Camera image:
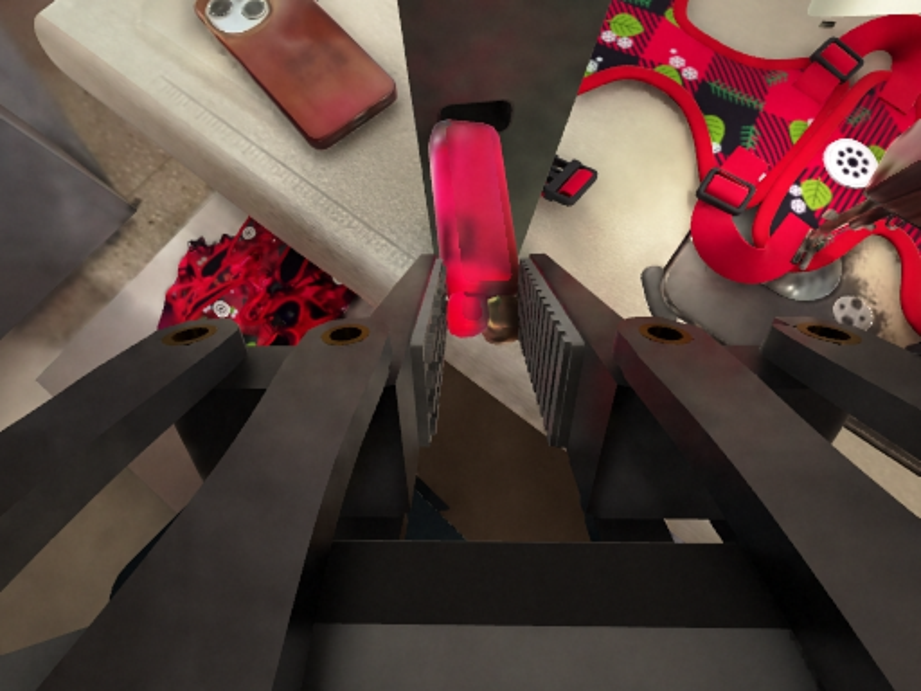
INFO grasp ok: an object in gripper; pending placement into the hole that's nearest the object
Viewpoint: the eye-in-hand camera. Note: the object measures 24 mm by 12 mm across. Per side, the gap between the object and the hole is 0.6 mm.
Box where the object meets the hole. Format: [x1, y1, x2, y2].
[360, 10, 680, 330]
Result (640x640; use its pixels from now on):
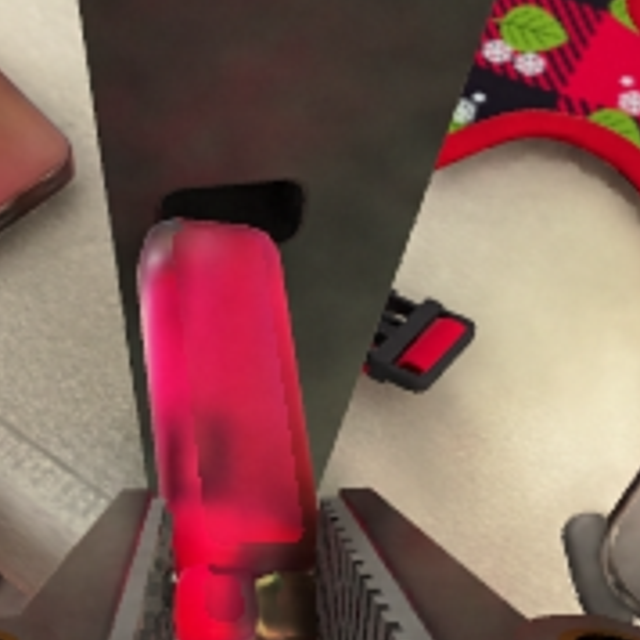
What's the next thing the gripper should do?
Turn the object 13 deg counterclockwise, as seen from its rear end. Move the object 5.0 mm right and 2.2 mm farther from the camera. Then push it straight in.
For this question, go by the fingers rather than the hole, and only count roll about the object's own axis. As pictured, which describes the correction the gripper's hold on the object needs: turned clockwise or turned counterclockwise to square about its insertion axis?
It needs to be turned counterclockwise.
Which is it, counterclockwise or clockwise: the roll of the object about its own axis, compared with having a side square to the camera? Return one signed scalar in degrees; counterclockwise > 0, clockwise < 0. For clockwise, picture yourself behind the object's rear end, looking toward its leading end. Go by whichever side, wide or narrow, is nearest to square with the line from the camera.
-19
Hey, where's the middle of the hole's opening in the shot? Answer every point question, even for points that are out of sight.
(231, 218)
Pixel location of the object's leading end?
(205, 240)
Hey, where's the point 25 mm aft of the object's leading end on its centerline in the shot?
(221, 371)
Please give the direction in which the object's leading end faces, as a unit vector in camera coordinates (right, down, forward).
[-0.11, -0.97, 0.20]
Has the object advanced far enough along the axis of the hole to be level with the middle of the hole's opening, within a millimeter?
No
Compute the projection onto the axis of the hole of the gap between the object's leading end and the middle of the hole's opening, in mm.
5.5
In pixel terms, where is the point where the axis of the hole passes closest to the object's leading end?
(235, 245)
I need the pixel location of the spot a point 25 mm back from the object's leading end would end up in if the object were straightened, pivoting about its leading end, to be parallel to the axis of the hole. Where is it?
(222, 369)
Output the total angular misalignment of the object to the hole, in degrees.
1
